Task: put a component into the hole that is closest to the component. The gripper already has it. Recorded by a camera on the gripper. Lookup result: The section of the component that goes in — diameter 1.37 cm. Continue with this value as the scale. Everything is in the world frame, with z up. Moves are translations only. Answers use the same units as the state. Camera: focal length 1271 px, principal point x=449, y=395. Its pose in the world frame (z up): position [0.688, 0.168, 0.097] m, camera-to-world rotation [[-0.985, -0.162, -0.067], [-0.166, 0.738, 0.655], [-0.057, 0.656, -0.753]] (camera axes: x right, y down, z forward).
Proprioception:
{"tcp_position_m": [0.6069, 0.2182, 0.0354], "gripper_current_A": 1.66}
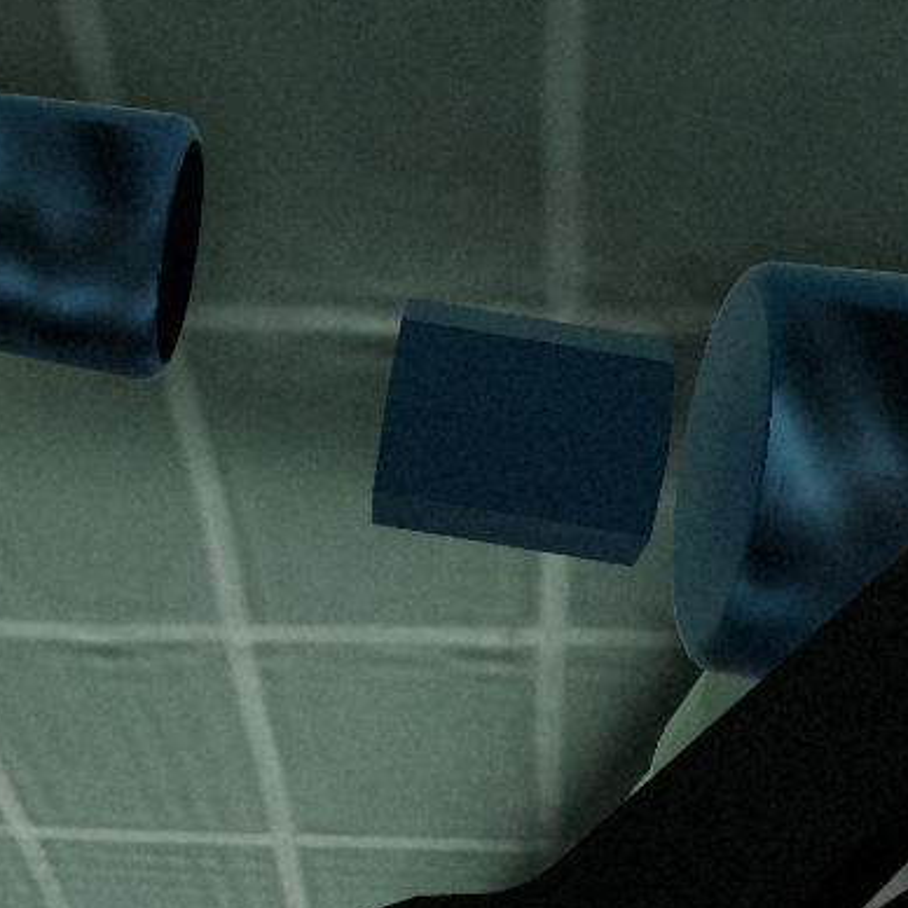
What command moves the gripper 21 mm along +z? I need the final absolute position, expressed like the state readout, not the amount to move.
[0.6069, 0.2182, 0.0564]

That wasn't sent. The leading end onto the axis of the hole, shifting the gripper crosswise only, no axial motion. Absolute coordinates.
[0.6071, 0.2186, 0.0219]
